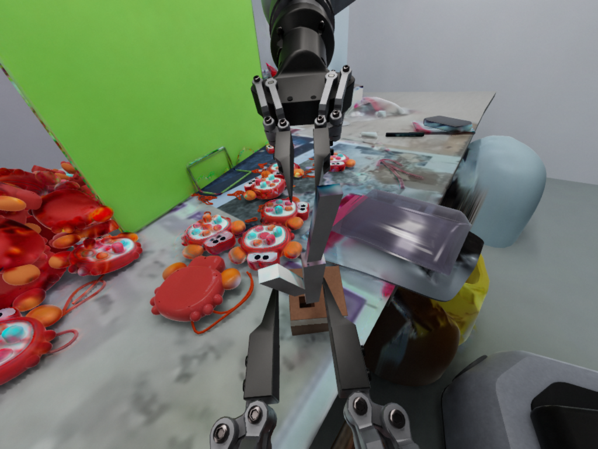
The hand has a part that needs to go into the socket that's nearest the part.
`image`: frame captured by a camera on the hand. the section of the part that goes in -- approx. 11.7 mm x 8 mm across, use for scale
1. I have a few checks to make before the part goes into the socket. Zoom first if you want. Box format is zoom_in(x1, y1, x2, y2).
zoom_in(260, 250, 360, 350)
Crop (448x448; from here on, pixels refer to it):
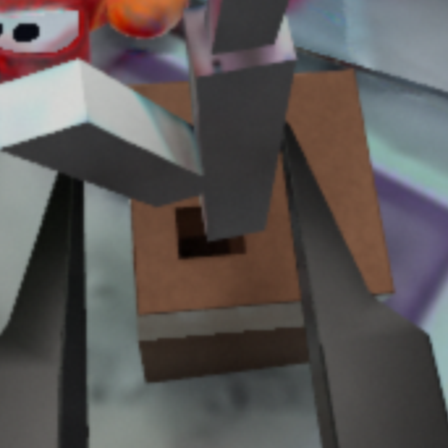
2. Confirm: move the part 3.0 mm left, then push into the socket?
No. Swing the part's tail end 3° right, pivoting on its leading end. Roll it 5° clockwise, as seen from its tail end. Then make that move, and guide it straight in.
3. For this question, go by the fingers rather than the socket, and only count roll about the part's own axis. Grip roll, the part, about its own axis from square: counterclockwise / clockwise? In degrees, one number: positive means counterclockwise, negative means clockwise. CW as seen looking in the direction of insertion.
+5
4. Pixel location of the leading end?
(232, 214)
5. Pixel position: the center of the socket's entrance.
(210, 230)
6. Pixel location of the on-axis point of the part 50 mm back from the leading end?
(241, 140)
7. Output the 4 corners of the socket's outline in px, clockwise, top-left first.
(174, 207), (240, 202), (246, 253), (178, 259)
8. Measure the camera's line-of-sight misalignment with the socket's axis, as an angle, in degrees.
11°
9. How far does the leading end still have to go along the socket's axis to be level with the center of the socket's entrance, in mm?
Hard to tell when looking along the axis: about 0 to 21 mm. A side view would help.
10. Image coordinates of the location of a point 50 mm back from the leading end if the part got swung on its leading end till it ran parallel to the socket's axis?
(259, 142)
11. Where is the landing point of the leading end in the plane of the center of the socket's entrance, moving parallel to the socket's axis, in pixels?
(224, 233)
